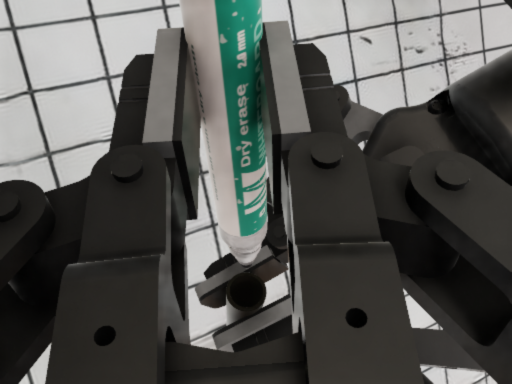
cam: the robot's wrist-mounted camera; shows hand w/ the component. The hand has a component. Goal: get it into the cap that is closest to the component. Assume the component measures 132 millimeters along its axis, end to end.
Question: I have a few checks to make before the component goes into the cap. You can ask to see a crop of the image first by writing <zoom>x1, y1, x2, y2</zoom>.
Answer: <zoom>170, 200, 290, 320</zoom>
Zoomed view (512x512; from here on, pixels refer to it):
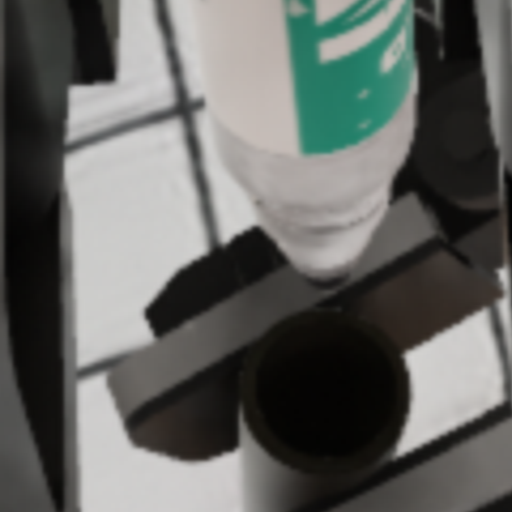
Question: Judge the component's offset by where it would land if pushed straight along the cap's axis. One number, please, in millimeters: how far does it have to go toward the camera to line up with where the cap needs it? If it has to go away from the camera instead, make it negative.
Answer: +4 mm
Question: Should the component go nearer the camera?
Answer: Yes
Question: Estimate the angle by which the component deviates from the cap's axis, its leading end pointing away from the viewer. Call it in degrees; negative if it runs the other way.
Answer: -3
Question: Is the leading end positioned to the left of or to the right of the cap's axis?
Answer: Left
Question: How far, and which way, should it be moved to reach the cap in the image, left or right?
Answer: 1 mm right
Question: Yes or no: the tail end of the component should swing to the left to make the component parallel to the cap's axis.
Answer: No
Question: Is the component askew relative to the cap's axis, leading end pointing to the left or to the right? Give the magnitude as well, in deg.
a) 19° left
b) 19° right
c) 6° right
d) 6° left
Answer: c
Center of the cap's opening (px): (326, 387)
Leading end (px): (329, 286)
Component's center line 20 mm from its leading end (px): (317, 174)
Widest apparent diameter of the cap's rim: 141 px
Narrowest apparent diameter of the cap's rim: 134 px
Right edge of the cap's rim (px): (396, 398)
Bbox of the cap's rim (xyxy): [255, 321, 396, 456]
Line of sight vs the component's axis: 26°
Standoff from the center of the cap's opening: 14 mm
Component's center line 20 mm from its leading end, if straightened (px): (342, 189)
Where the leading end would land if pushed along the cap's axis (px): (320, 343)
